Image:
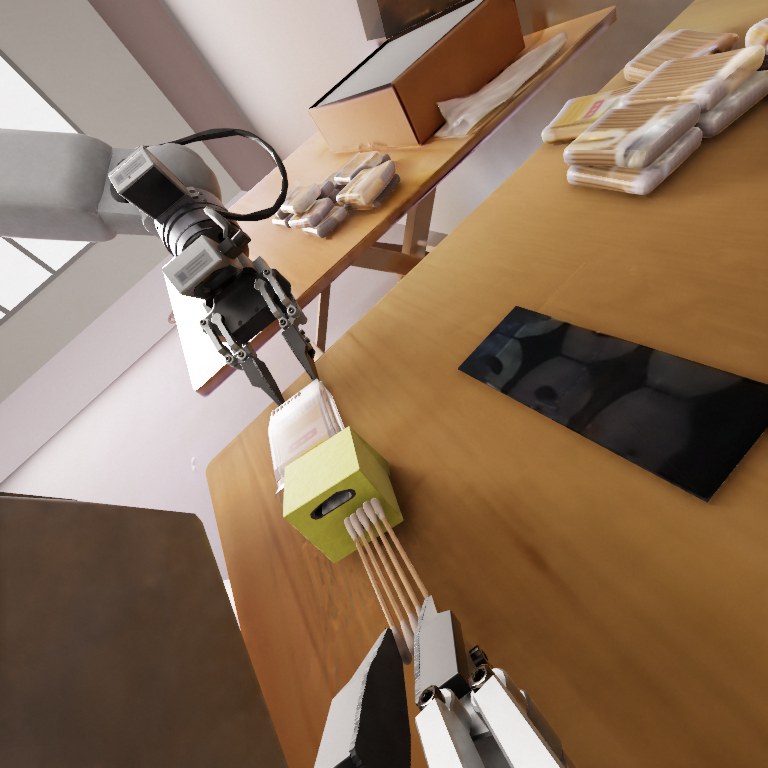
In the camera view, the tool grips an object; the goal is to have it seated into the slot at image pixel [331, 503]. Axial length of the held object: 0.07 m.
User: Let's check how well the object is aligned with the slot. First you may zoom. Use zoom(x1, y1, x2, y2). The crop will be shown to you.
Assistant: zoom(260, 460, 490, 690)
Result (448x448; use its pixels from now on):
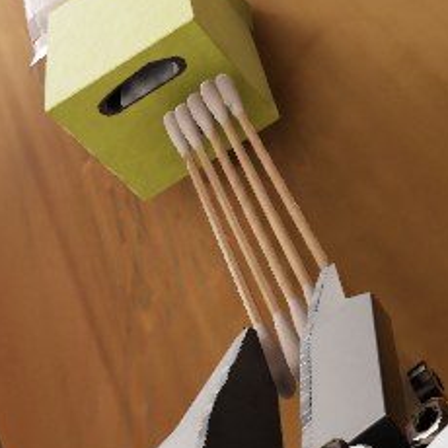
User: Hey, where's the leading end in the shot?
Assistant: (192, 93)
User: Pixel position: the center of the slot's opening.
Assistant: (140, 84)
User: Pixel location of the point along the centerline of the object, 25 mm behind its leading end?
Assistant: (230, 172)
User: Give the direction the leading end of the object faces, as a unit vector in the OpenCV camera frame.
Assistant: [-0.40, -0.47, 0.79]
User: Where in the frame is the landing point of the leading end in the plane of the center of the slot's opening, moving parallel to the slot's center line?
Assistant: (190, 85)
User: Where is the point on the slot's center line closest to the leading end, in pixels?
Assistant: (141, 92)
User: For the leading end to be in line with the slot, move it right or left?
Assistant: Left
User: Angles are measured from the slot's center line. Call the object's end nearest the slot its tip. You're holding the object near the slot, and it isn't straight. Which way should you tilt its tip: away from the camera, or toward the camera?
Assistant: away
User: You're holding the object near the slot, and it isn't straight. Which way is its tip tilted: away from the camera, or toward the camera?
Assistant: toward
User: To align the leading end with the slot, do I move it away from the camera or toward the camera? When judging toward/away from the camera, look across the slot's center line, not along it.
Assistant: Toward
